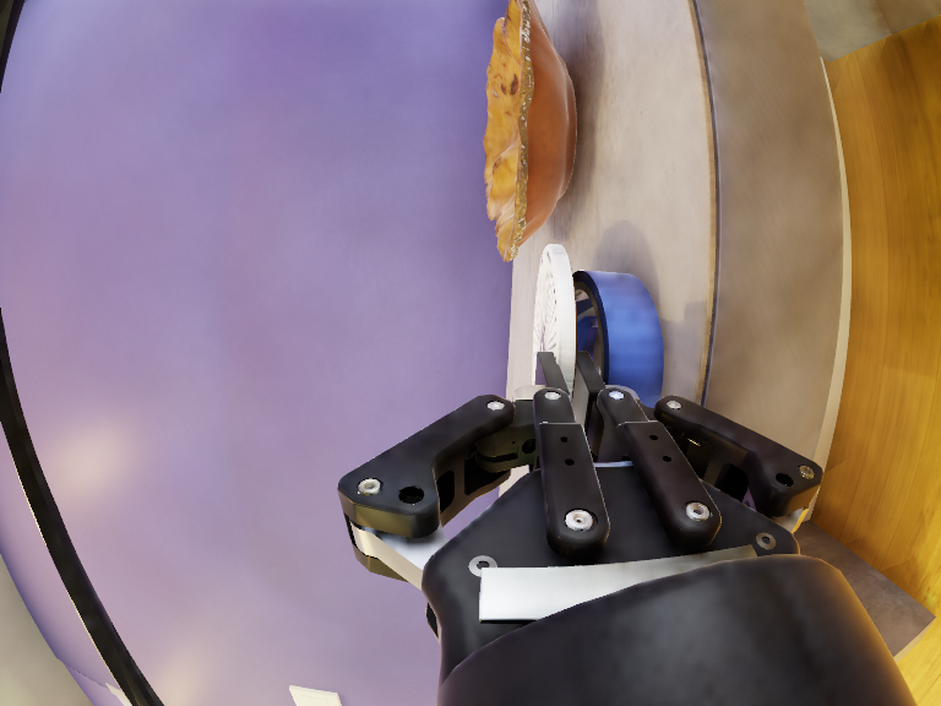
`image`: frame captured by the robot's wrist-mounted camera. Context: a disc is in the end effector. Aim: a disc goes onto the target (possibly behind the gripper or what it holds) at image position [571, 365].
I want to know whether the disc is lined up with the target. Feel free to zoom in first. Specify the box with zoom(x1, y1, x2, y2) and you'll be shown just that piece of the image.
zoom(380, 100, 820, 540)
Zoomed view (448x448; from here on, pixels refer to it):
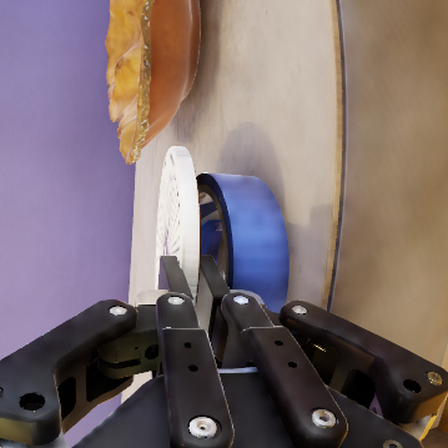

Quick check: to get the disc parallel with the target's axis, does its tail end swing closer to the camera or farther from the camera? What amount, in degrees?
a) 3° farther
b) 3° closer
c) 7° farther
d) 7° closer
d

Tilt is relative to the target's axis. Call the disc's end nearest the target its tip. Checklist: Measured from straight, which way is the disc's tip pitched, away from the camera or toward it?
The tip is pitched 7° toward the camera.

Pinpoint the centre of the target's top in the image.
(195, 269)

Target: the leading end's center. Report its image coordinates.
(181, 252)

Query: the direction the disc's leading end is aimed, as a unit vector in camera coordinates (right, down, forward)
[1.00, 0.03, -0.06]

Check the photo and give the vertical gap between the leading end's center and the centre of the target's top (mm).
6.6 mm

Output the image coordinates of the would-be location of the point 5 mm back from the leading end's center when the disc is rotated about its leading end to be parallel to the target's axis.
(171, 252)

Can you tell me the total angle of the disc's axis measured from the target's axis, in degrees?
7°
